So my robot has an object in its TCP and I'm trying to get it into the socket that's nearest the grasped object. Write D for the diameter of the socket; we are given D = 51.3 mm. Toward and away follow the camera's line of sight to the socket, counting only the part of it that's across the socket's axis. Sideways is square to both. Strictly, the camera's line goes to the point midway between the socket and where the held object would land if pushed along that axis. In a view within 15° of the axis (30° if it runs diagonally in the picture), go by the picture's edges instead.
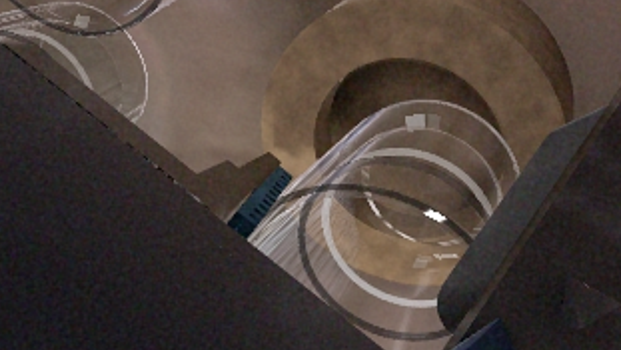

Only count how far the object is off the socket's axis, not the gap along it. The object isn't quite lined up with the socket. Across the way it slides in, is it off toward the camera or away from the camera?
away

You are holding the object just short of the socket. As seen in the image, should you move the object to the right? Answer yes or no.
No

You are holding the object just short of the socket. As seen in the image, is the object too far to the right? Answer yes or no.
Yes
